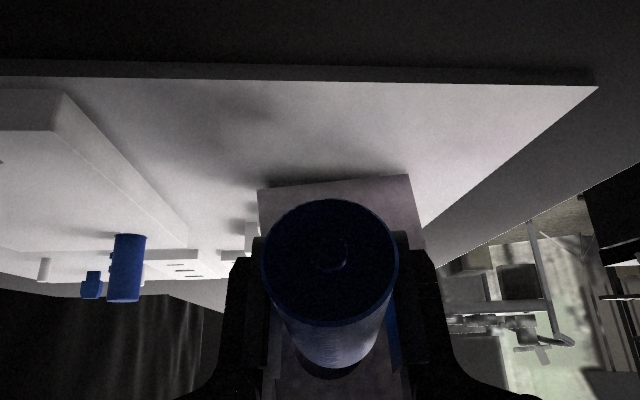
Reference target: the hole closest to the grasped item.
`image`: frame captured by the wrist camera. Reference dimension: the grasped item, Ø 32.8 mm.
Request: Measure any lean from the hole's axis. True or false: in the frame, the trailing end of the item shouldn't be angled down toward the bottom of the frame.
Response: False

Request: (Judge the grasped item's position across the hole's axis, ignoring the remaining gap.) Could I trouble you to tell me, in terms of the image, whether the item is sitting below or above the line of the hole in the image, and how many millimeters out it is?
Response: Above, 6.4 mm

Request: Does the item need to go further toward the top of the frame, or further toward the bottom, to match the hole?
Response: Further toward the bottom

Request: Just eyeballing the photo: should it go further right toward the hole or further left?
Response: It should go further right.

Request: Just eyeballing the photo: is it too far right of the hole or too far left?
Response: It's too far left.

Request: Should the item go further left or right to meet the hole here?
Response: right

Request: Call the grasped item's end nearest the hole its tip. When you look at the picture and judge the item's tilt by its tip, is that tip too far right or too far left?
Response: The tip is too far right.

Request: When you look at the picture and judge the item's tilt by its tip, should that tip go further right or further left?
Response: The tip should go further left.

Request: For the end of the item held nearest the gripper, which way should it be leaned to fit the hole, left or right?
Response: right
